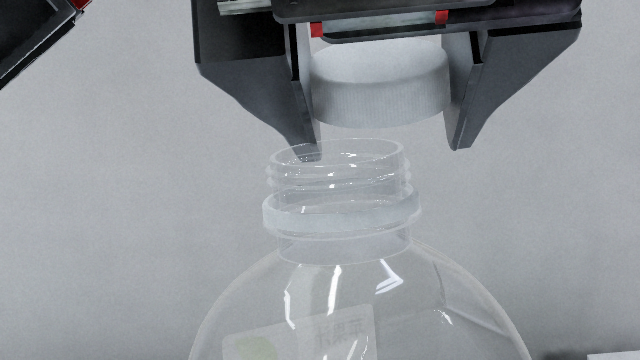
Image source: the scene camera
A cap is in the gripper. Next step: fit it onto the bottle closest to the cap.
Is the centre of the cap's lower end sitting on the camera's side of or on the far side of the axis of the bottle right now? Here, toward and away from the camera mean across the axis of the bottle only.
far side
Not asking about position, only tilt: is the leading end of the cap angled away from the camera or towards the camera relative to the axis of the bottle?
away
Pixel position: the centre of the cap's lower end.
(379, 102)
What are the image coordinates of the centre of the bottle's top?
(336, 151)
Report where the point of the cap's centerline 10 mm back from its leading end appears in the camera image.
(376, 67)
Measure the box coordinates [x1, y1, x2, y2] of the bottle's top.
[268, 137, 404, 166]
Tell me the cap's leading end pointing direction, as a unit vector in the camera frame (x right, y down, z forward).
[0.09, 0.91, 0.40]
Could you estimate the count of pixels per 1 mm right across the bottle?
3.9
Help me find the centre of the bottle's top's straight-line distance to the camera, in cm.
38.1 cm
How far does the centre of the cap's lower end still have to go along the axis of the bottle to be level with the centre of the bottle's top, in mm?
8.0 mm
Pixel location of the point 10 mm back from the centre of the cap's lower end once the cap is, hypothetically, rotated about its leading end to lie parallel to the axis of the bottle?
(376, 65)
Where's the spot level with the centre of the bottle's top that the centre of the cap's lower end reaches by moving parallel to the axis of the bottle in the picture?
(381, 131)
